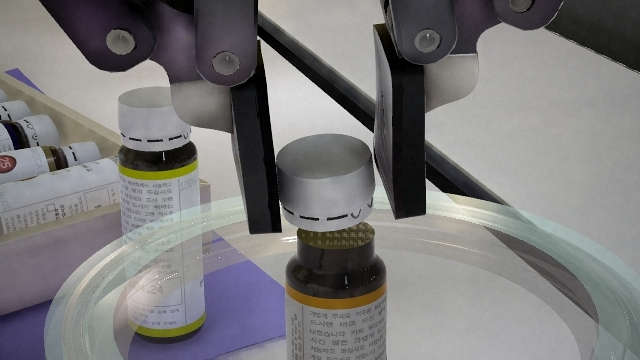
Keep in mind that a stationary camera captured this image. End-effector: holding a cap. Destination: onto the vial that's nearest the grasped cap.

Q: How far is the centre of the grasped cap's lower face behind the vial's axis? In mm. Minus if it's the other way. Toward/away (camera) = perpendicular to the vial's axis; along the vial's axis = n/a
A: -5.6

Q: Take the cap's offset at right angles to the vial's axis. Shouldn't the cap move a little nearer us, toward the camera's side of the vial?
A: No

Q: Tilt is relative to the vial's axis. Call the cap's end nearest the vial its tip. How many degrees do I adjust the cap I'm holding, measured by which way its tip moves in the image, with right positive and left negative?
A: -4°

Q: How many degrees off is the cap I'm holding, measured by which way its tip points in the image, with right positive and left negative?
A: 4°

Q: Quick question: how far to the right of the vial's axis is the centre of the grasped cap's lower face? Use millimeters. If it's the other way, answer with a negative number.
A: -1.8

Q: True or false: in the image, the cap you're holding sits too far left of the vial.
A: True

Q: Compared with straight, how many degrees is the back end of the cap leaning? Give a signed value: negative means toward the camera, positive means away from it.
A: -8°

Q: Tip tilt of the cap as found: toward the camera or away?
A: As found, the tip is tilted 8° away from the camera.
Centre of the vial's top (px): (335, 232)
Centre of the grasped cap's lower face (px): (327, 207)
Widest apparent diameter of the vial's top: 78 px
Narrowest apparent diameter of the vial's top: 33 px
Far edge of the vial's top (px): (335, 216)
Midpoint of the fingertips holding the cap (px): (328, 202)
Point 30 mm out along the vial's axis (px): (335, 109)
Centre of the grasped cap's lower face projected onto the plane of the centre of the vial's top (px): (328, 242)
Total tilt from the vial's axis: 9°
